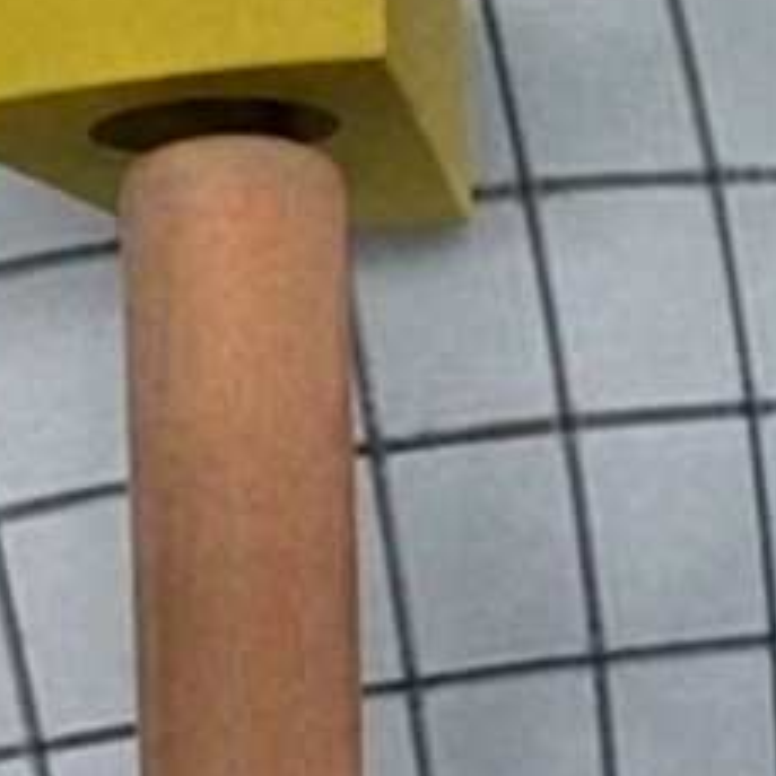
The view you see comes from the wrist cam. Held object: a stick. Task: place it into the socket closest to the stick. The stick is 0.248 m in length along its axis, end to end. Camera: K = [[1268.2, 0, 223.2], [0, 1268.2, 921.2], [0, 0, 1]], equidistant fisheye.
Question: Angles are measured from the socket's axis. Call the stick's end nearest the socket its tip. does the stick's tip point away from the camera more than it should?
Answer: yes
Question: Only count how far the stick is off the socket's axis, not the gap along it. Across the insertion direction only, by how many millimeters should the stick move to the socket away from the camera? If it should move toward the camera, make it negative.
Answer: +8.3 mm
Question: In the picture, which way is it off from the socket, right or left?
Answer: right
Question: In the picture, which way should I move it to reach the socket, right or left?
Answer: left
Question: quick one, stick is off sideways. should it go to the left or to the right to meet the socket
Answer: to the left
